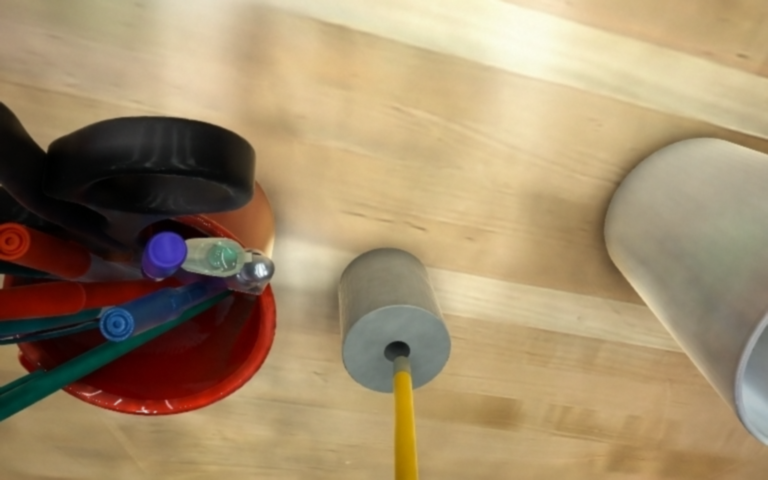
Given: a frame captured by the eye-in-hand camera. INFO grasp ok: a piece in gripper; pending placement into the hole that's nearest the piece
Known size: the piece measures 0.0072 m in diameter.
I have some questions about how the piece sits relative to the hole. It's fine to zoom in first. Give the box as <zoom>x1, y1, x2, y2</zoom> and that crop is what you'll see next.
<zoom>330, 290, 460, 420</zoom>
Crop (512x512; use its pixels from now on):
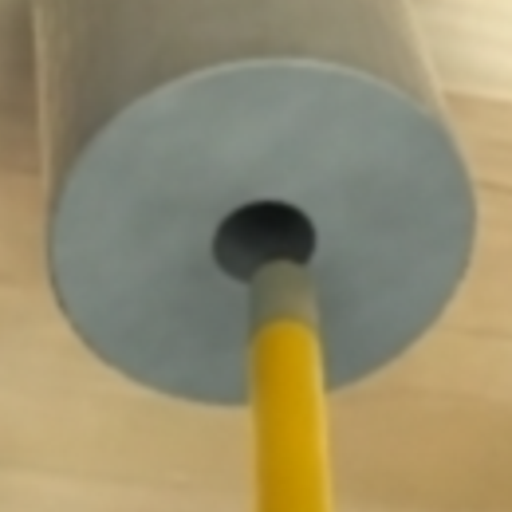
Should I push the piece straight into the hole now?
Not yet. Swing the piece's rear end 4° to the right and 12° further from the camera, pivoting on its leading end. Move the piece 3.7 mm further from the camera. Then push it straight in.
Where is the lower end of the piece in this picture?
(281, 281)
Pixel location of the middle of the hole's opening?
(264, 243)
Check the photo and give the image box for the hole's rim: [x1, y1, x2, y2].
[212, 201, 315, 284]
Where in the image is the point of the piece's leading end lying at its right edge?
(310, 276)
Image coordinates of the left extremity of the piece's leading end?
(253, 286)
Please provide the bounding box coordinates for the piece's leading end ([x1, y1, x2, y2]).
[253, 255, 310, 307]
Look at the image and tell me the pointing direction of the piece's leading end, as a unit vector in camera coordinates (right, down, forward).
[0.01, -0.27, 0.96]
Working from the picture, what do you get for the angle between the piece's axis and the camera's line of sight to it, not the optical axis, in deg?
28°
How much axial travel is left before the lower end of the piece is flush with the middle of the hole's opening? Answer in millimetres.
11.5 mm
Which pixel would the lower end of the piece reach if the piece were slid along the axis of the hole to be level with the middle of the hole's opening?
(268, 215)
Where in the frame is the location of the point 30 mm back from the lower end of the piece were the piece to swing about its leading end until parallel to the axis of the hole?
(322, 482)
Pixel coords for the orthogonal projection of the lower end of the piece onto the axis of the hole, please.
(277, 309)
